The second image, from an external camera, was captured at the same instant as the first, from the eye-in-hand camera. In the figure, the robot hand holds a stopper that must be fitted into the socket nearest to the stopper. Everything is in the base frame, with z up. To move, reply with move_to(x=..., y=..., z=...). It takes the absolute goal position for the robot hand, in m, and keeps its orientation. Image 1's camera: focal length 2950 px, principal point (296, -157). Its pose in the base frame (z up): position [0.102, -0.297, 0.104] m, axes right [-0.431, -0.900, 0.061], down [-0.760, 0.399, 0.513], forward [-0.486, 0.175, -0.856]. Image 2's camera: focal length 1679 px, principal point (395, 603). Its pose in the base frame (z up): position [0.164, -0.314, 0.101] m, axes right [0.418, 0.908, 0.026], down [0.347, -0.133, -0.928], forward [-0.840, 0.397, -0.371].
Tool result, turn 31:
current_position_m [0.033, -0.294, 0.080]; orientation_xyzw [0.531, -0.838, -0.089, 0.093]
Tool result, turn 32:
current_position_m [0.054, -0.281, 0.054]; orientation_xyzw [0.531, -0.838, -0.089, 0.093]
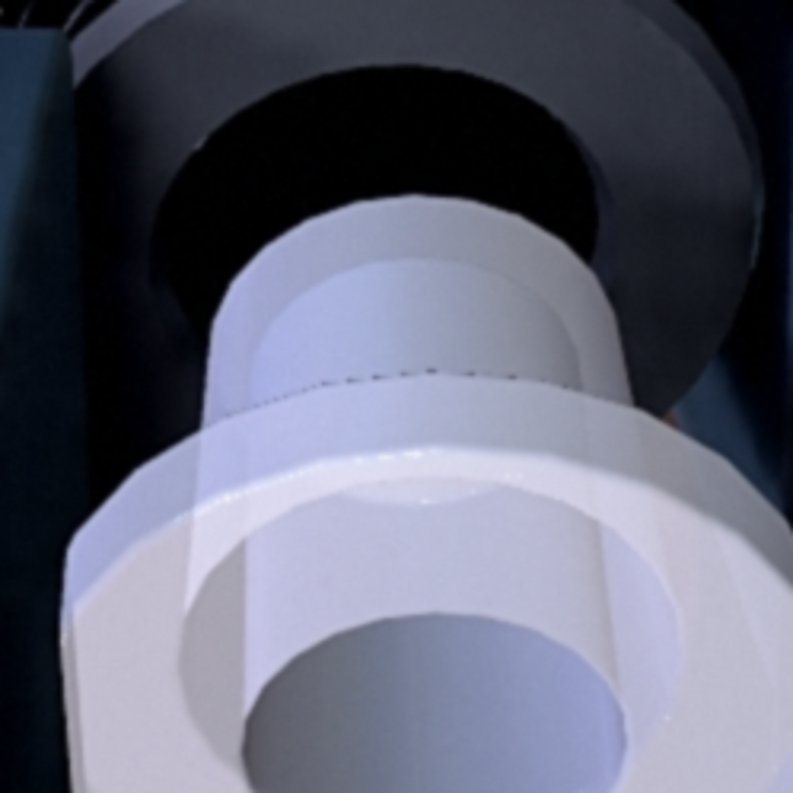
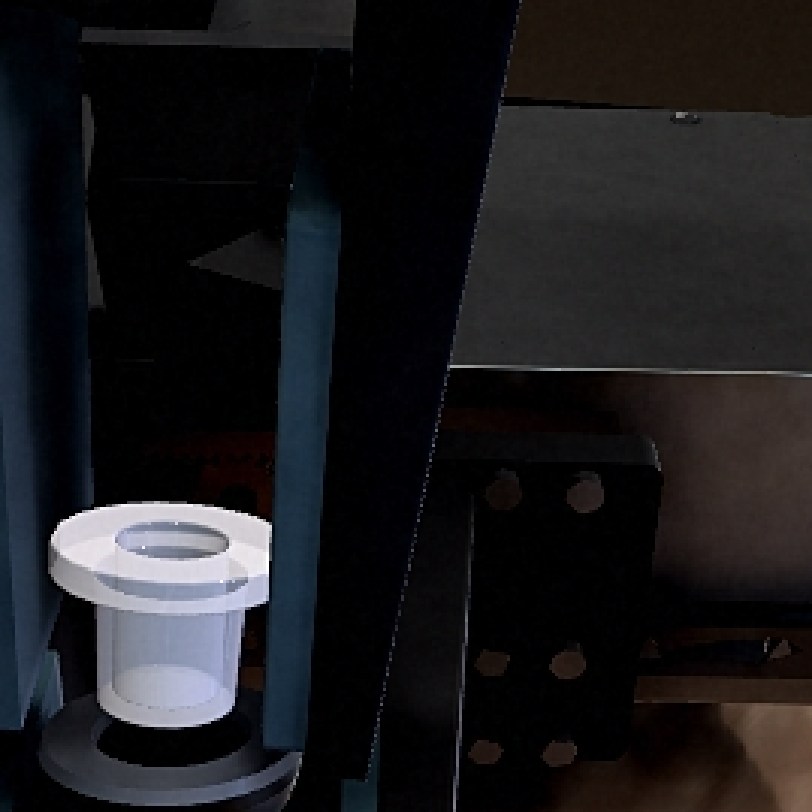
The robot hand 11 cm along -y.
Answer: move_to(x=0.054, y=-0.391, z=0.054)

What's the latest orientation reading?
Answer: [0.531, -0.838, -0.089, 0.093]

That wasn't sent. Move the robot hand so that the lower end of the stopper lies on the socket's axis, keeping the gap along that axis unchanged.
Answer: move_to(x=0.056, y=-0.281, z=0.054)
